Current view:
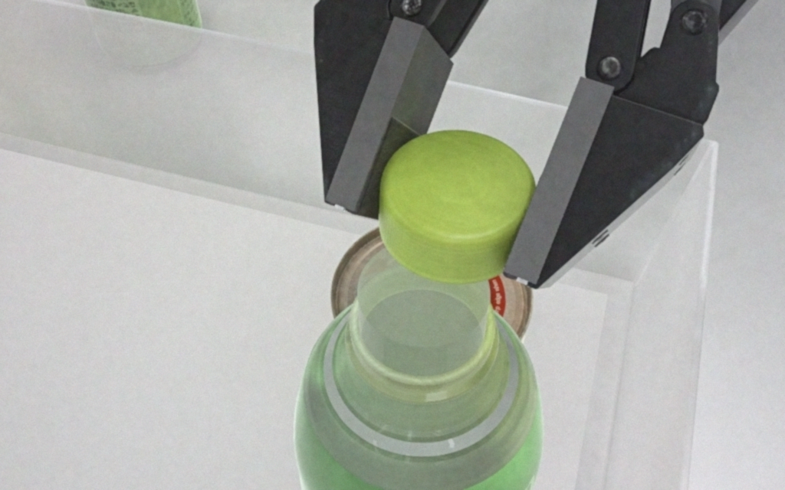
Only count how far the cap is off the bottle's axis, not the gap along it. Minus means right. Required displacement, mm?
5.2 mm
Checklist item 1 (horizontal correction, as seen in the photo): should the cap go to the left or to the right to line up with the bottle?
Left
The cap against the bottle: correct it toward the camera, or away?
toward the camera
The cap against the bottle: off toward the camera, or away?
away
